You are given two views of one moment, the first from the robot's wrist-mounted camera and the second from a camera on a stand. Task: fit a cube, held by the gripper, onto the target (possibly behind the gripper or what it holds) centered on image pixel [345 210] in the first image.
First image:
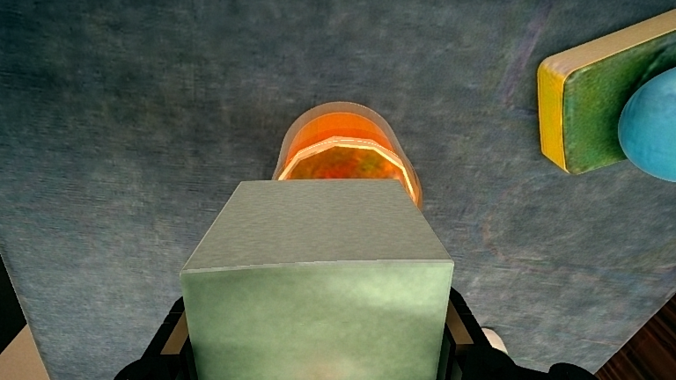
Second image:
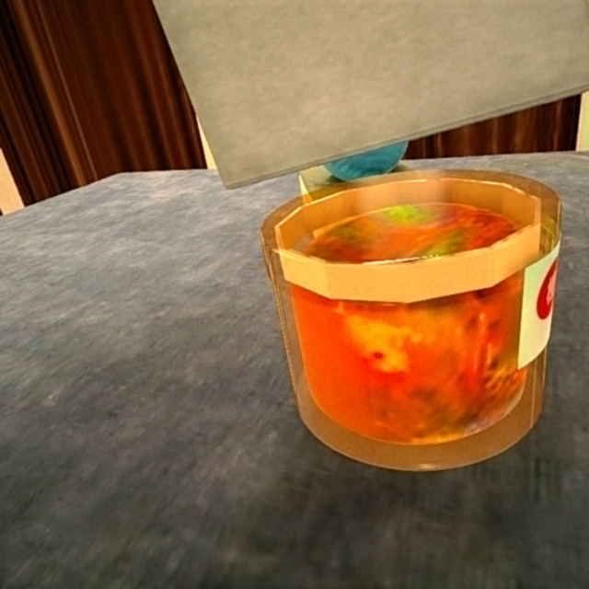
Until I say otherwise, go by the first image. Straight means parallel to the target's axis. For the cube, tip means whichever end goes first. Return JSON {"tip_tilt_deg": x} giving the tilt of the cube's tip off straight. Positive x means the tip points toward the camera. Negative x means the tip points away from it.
{"tip_tilt_deg": -9}
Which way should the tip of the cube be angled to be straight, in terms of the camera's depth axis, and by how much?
Toward the camera, 9°
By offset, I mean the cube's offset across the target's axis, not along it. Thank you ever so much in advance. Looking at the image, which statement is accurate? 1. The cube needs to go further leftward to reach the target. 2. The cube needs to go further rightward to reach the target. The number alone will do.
2
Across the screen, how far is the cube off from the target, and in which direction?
13.0 mm to the left
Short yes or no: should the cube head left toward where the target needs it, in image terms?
No
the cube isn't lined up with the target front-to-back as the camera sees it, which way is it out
back, away from the camera
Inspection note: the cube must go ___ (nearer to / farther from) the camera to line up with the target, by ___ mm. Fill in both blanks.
Nearer to, 3.4 mm
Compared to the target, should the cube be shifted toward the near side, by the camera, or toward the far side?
Toward the near side, 3.4 mm.
